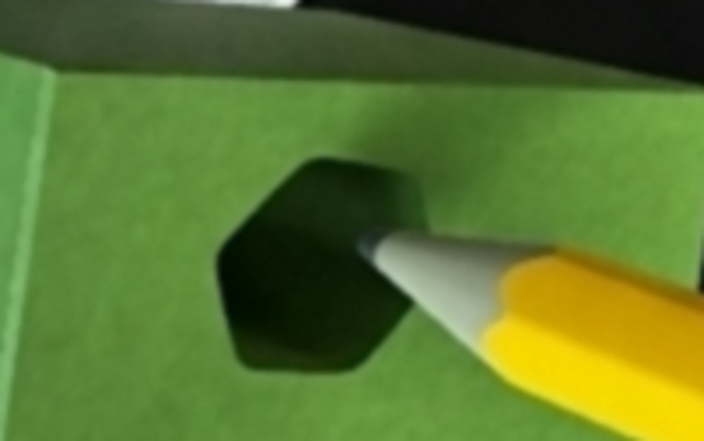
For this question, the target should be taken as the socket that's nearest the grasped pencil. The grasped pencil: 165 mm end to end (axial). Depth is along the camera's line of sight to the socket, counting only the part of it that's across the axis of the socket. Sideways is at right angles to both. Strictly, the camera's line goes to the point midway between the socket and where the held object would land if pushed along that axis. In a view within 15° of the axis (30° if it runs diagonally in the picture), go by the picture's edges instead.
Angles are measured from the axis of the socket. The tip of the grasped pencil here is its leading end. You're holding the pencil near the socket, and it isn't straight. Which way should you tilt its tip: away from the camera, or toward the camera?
away

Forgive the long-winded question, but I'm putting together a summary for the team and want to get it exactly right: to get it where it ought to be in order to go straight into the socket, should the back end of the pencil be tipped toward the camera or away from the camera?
Toward

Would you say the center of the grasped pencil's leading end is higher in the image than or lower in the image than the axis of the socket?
higher

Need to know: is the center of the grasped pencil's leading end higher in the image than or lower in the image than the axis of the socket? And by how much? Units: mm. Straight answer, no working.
higher, 2 mm

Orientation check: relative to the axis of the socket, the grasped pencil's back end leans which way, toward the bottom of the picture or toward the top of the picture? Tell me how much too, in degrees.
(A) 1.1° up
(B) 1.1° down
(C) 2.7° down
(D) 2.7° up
C

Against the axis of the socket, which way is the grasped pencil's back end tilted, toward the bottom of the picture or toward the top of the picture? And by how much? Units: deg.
down, 2.7°

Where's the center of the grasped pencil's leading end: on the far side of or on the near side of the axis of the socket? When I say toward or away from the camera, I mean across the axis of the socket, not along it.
near side

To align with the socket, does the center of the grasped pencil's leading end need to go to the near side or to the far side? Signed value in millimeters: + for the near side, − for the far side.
-2
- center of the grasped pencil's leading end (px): (367, 240)
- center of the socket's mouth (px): (333, 267)
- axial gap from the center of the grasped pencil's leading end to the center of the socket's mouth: 4 mm
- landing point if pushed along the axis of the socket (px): (324, 226)
